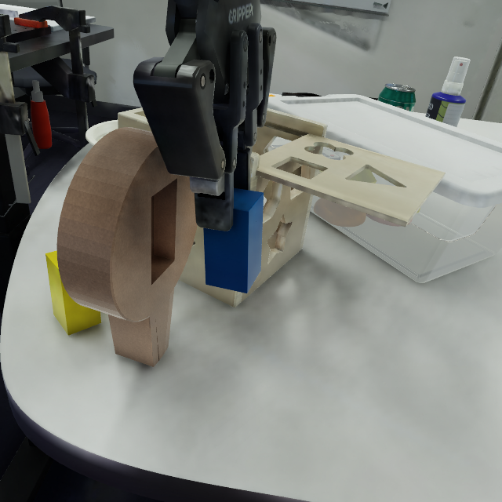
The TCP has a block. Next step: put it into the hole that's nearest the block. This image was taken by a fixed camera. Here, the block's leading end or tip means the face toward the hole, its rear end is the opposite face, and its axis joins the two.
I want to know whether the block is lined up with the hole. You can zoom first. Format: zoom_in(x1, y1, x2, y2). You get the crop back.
zoom_in(90, 100, 280, 290)
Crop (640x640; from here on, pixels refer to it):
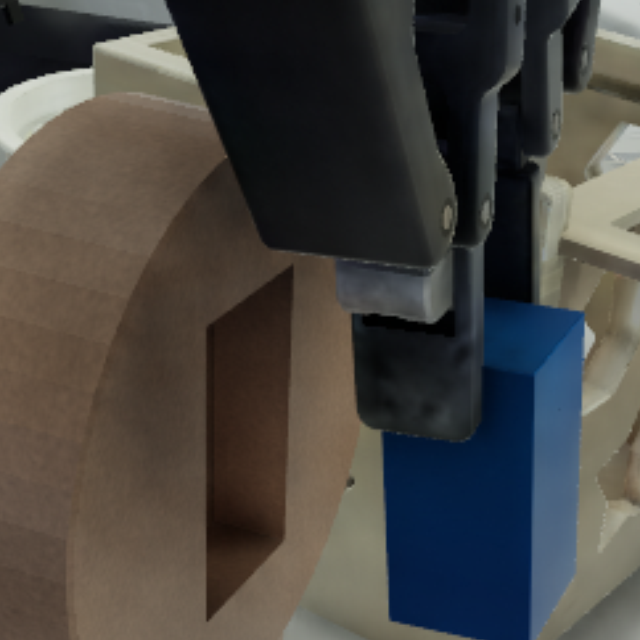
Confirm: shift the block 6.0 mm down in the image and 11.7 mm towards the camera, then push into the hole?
No. Swing the block's rear end 4 degrees down in the image and 4 degrees away from the camera, pivoting on its leading end. Then make that move, and guide it straight in.
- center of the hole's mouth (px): (249, 444)
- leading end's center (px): (413, 457)
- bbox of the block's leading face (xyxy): [376, 288, 444, 622]
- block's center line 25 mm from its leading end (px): (536, 479)
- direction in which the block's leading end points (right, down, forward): [-0.95, -0.18, 0.27]
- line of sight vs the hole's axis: 67 degrees
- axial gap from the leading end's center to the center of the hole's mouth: 28.3 mm
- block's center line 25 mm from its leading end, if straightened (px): (535, 490)
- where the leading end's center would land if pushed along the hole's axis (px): (280, 421)
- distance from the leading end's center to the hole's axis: 13.2 mm
